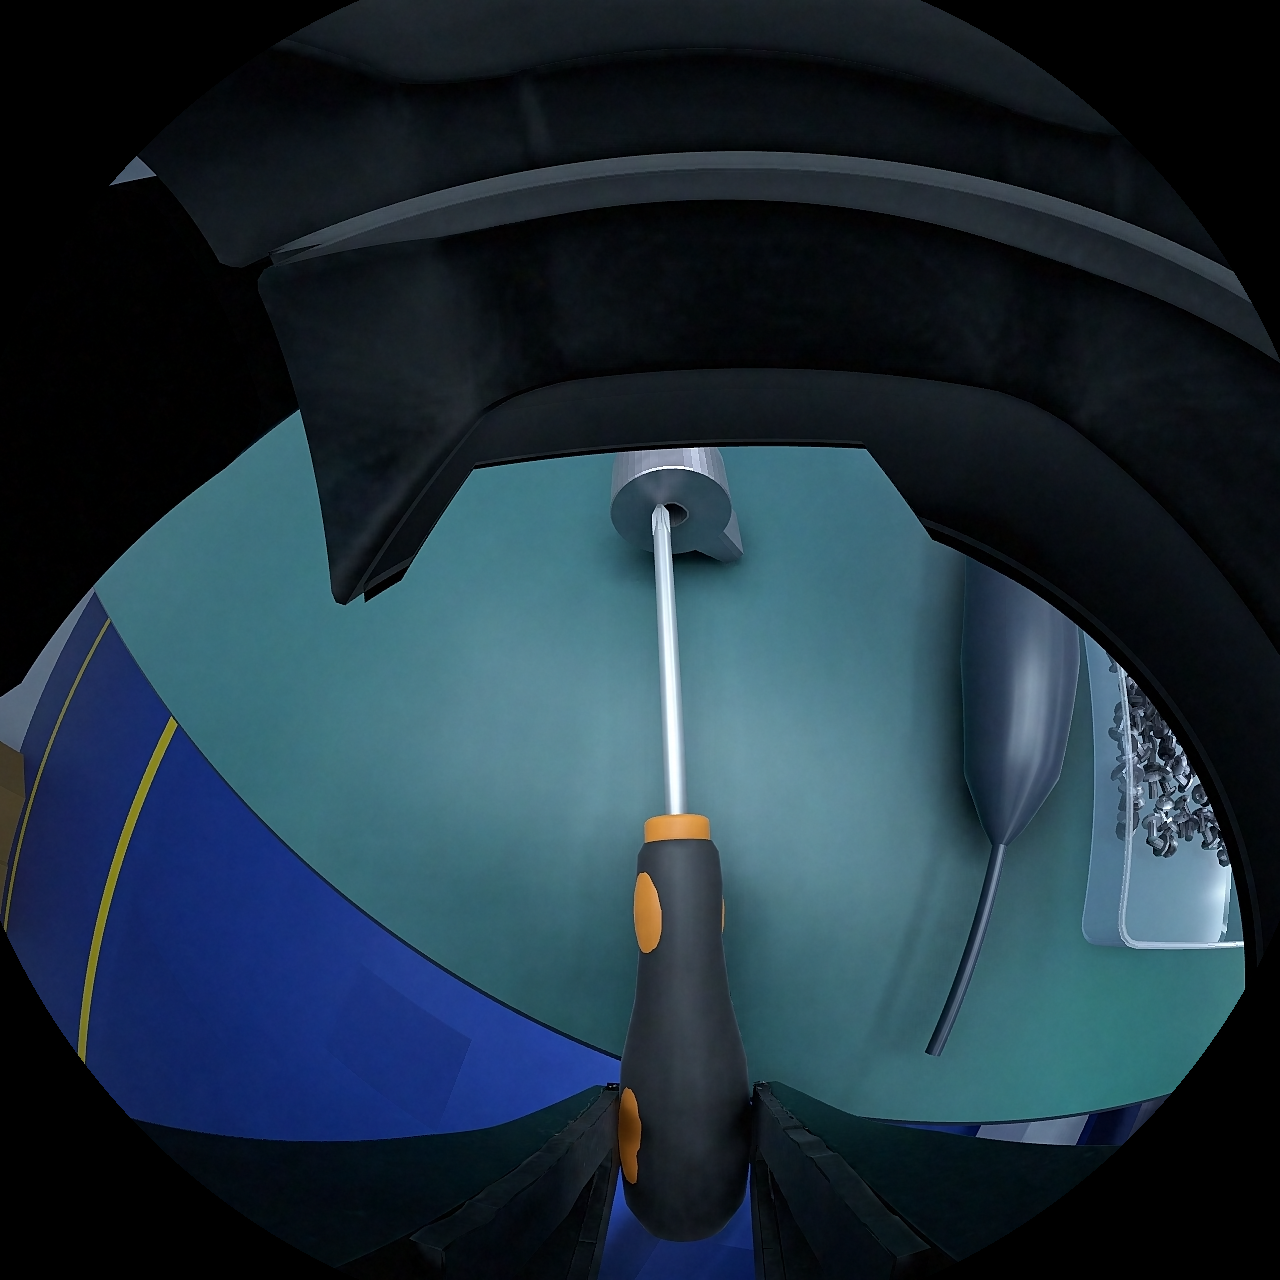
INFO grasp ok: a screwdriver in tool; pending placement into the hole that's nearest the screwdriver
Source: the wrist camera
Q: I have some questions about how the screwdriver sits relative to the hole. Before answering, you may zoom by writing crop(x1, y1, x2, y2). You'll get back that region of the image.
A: crop(600, 450, 720, 570)
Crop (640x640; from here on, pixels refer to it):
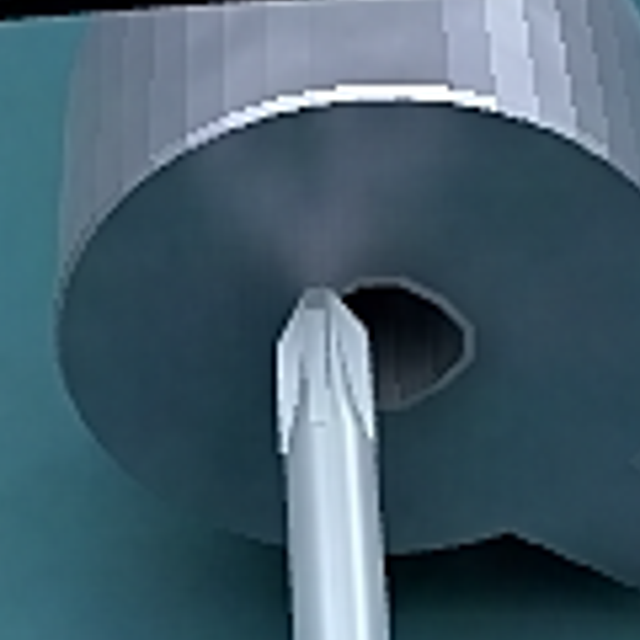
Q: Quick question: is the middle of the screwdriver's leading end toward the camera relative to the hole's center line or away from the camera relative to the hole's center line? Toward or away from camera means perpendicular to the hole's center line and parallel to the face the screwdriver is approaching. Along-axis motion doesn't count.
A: toward
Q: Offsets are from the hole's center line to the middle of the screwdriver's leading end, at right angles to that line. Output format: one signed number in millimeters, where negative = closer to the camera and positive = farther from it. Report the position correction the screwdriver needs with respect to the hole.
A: 4
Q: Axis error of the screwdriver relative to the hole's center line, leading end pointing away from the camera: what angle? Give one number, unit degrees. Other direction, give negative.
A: +1
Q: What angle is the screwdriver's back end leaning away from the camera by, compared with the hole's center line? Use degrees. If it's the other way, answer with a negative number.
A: -1
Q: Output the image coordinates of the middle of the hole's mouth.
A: [380, 345]
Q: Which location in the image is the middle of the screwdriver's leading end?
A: [319, 296]
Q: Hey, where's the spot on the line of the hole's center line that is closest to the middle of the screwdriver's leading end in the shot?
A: [381, 351]
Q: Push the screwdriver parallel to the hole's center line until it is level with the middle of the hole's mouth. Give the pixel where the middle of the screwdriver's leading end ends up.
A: [319, 289]
